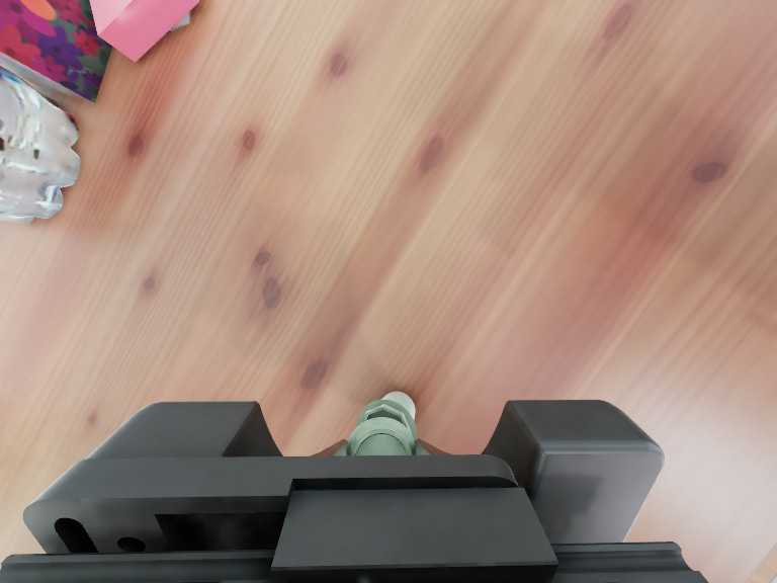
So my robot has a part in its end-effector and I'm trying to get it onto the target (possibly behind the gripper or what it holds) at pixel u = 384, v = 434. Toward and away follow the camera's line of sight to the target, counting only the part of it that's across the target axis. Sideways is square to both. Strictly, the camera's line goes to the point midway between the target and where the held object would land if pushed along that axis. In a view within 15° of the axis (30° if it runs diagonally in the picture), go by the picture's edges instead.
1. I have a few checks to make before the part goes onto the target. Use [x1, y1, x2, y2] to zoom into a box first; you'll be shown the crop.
[340, 380, 470, 510]
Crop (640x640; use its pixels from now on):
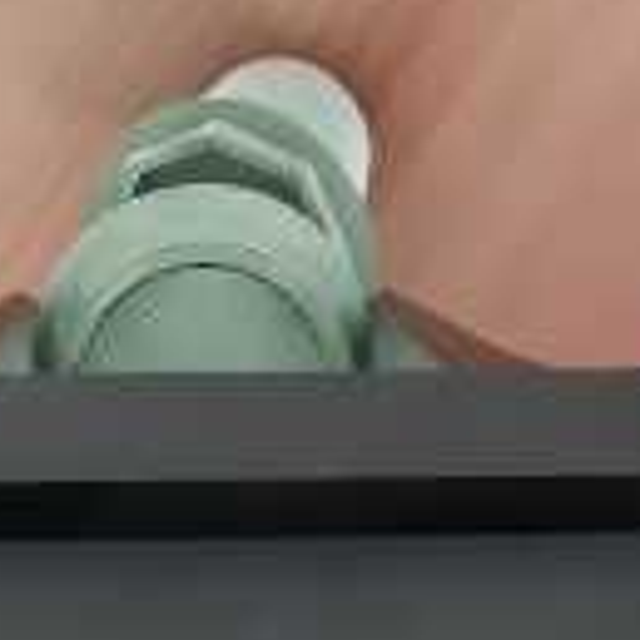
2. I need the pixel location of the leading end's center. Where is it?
(202, 359)
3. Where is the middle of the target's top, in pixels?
(216, 267)
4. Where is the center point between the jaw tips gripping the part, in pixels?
(195, 327)
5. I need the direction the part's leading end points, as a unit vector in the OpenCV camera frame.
[-0.03, 0.05, 1.00]
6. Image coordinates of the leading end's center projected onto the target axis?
(182, 329)
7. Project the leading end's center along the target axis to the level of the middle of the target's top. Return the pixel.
(235, 295)
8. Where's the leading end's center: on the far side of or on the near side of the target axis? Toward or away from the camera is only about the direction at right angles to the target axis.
far side
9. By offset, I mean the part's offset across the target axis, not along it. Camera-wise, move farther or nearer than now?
Nearer
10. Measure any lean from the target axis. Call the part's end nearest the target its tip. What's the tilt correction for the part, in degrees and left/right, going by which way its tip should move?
13° right
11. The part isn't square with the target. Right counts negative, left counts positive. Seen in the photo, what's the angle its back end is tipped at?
-13°
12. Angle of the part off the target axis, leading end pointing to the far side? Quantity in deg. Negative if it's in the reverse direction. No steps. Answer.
+8
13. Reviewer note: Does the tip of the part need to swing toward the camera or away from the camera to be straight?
The tip needs to swing 8° toward the camera.
